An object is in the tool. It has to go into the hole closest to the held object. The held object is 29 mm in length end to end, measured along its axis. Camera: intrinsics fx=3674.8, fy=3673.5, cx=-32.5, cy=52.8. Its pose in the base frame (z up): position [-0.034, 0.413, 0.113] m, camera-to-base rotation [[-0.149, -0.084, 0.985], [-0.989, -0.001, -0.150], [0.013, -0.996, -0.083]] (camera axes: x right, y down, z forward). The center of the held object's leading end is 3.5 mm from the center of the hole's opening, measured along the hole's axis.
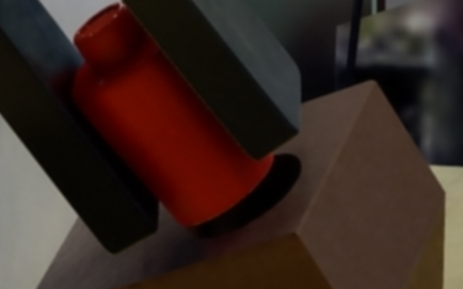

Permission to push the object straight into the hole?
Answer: Not yet. Tilt the object's tail end 4° right and 5° toward the camera, pivoting on its leading end. Move the object 1.4 mm right and 3.4 mm away from the camera. Then guide it straight in.
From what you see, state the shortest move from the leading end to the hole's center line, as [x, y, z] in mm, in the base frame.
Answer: [3.2, -1.2, 1.5]
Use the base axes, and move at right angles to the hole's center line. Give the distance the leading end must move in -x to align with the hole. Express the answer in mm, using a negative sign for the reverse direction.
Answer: -3.2
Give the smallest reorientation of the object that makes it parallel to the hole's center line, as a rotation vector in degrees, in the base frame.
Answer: [3, -4, 3]
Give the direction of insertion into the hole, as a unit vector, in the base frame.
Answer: [0.17, -0.57, -0.81]
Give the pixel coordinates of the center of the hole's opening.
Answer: (243, 195)
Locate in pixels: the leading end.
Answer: (226, 189)
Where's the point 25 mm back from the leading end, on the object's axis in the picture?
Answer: (115, 41)
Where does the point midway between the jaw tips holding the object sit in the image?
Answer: (207, 161)
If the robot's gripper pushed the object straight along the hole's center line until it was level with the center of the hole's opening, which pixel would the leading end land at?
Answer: (239, 209)
